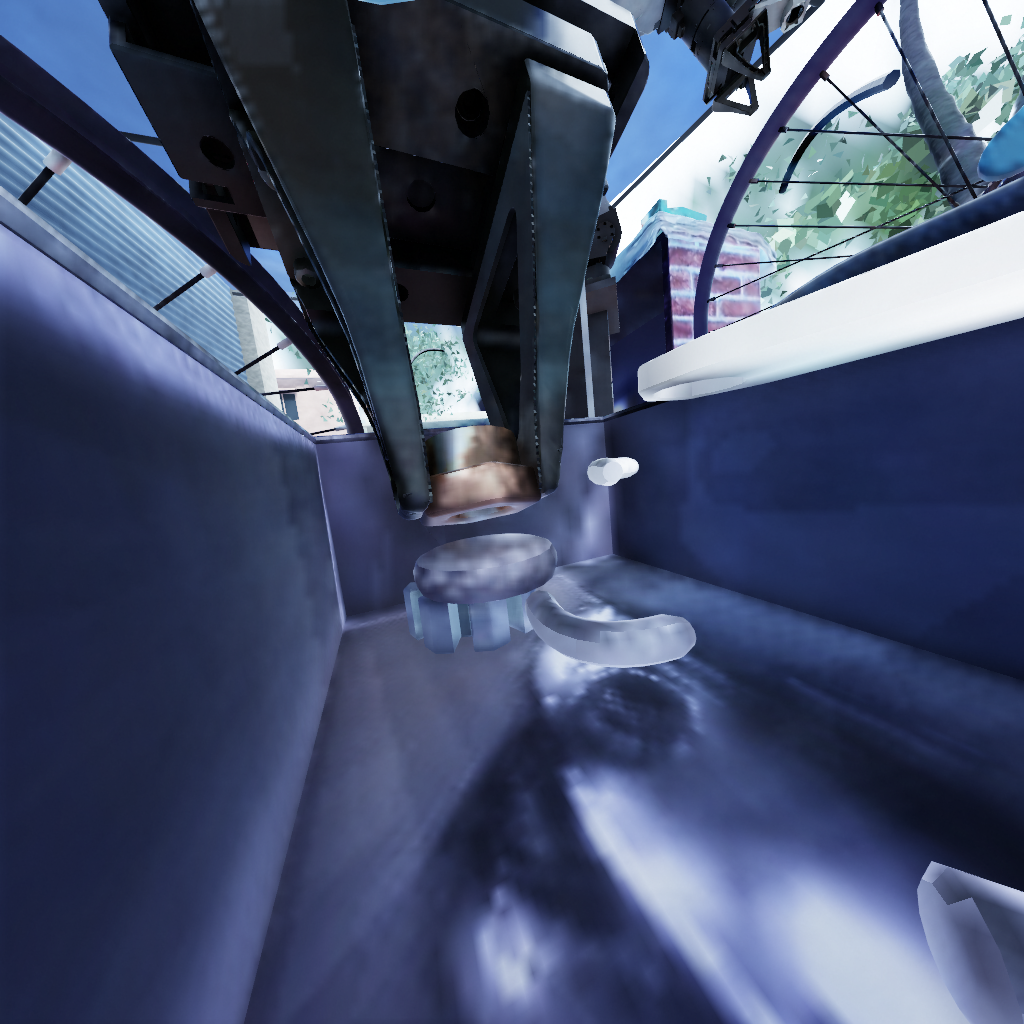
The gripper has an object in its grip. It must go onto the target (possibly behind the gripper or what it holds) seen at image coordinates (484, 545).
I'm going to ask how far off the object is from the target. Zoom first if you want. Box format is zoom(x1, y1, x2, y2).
zoom(360, 410, 610, 660)
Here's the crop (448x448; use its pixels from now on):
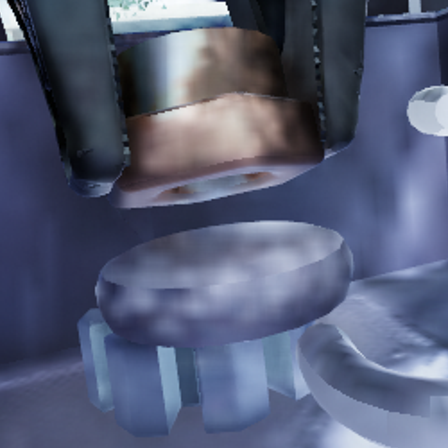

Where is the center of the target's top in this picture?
(223, 242)

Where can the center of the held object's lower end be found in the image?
(216, 187)

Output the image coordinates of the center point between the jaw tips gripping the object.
(218, 169)

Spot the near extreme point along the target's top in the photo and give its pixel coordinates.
(227, 275)

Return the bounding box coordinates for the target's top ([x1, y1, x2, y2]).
[102, 217, 343, 279]

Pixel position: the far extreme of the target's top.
(221, 221)

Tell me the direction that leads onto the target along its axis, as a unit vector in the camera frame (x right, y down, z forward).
[0.11, 0.99, 0.12]

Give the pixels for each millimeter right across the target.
8.0

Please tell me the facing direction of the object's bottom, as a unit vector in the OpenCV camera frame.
[0.20, 0.97, -0.12]

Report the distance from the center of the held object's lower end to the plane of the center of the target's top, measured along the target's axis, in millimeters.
7.1 mm

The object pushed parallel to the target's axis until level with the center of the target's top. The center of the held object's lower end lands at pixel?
(223, 243)

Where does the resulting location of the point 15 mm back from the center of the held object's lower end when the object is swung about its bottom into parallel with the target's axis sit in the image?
(202, 64)

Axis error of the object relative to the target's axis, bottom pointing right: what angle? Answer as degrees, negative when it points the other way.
+4

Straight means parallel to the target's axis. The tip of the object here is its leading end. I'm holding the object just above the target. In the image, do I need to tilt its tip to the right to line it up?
No

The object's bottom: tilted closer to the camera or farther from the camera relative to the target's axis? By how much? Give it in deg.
Closer, 14 degrees

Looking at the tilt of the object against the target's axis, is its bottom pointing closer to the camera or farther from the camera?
Closer
